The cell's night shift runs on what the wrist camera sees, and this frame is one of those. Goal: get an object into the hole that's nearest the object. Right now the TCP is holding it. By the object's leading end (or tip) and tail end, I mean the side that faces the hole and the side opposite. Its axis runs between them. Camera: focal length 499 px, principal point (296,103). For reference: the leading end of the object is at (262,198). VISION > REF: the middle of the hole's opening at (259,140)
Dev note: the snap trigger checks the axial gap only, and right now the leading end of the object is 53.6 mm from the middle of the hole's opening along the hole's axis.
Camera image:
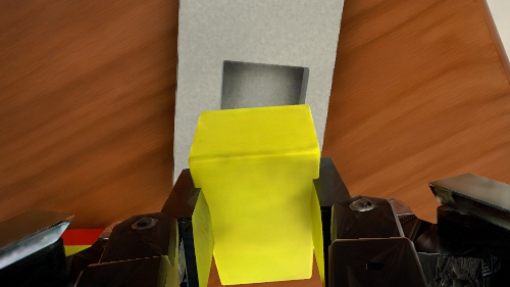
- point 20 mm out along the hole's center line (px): (260,162)
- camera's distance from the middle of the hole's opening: 20.0 cm

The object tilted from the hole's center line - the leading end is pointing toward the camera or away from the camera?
toward

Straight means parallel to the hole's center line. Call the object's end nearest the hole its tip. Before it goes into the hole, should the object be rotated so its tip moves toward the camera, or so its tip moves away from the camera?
It should be rotated so its tip moves away from the camera.
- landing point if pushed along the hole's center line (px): (259,127)
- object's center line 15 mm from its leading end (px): (262,230)

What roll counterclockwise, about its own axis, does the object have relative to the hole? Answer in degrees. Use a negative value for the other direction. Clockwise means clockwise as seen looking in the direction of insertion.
9.1

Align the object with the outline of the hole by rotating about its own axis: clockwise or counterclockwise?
clockwise
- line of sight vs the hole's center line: 24.3°

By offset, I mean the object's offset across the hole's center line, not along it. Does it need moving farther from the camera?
Yes.

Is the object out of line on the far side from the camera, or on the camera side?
On the camera side, 5.5 mm.
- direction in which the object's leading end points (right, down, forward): [-0.07, -0.40, 0.91]
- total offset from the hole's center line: 5.5 mm
